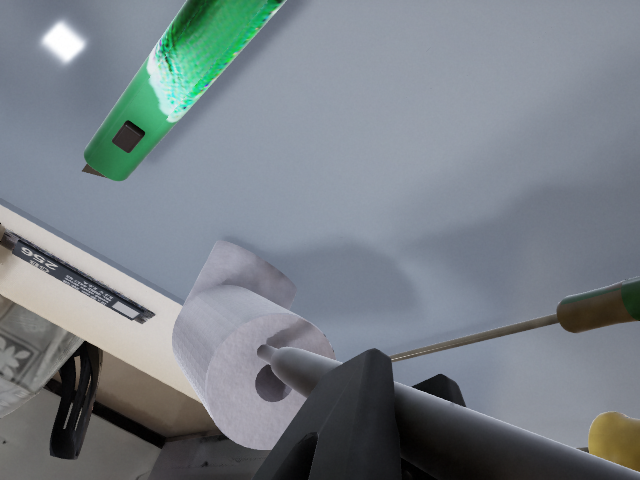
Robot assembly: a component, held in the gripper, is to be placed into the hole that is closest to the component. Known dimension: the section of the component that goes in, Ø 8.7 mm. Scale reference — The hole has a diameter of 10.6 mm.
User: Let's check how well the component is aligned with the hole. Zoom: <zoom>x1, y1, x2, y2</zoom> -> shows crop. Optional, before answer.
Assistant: <zoom>160, 240, 360, 440</zoom>
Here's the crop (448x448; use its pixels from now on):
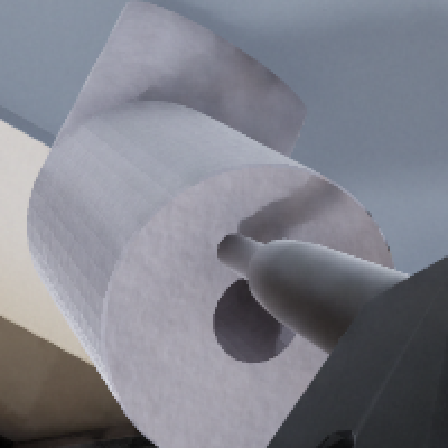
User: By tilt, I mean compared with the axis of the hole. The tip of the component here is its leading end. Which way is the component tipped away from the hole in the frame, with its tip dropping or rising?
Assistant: dropping
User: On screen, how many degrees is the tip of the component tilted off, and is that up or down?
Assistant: 5°, down
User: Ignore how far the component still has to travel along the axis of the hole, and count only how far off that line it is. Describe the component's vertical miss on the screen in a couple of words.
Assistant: Too far up
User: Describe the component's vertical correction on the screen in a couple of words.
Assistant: Move it down
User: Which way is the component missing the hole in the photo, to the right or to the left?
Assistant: It's missing it to the left.
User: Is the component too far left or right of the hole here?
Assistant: left
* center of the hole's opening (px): (257, 318)
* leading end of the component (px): (233, 251)
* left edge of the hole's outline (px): (212, 323)
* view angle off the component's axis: 17°
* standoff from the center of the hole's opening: 3.1 mm
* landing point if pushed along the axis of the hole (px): (226, 245)
